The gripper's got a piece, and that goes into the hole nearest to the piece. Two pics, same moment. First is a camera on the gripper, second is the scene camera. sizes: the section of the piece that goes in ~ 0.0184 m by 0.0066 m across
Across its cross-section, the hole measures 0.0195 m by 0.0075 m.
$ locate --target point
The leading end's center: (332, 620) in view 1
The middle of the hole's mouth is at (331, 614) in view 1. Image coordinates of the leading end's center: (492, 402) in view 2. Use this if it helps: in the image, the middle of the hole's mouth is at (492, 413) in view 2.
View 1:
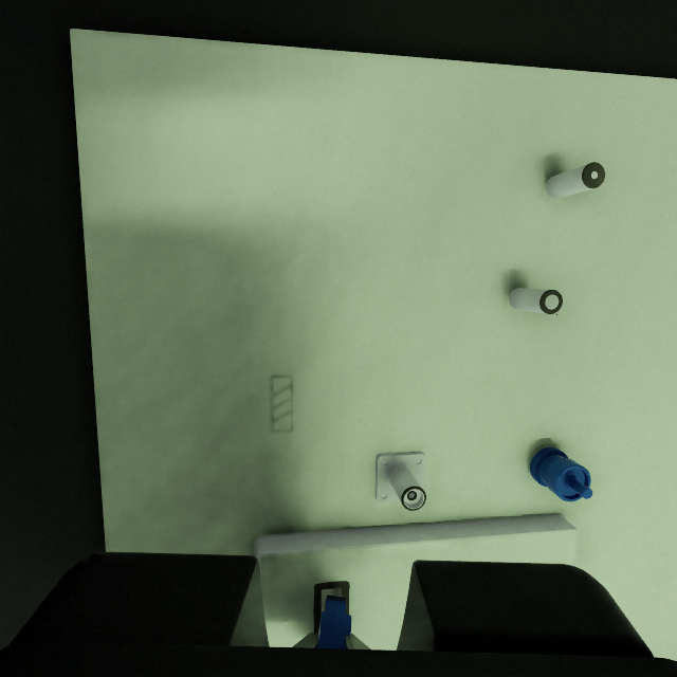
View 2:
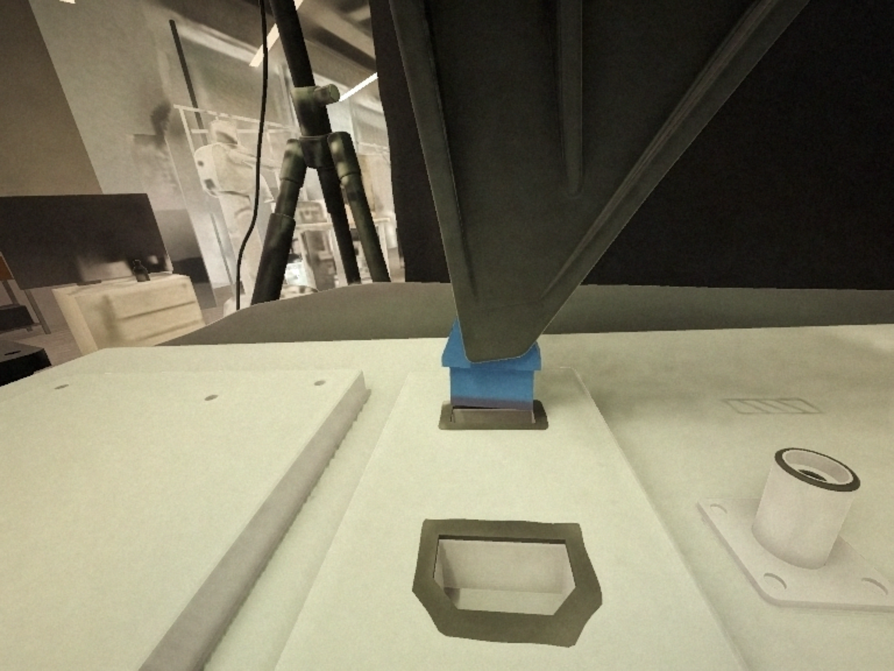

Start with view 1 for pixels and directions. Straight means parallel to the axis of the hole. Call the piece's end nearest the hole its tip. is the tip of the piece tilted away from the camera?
yes

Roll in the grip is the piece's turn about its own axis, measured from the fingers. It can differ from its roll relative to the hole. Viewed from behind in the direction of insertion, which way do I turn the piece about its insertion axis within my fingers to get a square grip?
Anticlockwise

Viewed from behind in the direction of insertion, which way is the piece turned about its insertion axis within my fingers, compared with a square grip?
Clockwise

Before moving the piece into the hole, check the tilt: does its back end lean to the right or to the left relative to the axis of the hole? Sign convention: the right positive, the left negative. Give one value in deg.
-9

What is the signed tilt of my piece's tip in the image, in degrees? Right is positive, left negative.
9°

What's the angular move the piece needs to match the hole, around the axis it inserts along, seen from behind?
8 degrees counterclockwise

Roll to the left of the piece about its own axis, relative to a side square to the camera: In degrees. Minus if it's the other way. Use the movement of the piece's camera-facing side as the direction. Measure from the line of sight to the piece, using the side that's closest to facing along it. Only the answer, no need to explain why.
-6
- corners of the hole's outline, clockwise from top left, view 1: (321, 589), (342, 587), (341, 638), (320, 640)
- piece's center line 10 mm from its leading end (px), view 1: (331, 644)
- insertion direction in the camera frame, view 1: [-0.14, -0.14, 0.98]
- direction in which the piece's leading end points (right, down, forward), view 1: [0.01, -0.12, 0.99]
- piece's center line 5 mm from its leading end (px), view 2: (492, 381)
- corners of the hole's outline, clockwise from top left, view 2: (452, 405), (532, 405), (536, 423), (449, 423)
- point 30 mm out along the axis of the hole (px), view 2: (488, 288)
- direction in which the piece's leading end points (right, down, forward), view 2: [0.03, 0.98, 0.20]
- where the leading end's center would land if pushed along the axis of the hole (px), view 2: (492, 413)
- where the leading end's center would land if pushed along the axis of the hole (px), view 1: (331, 613)
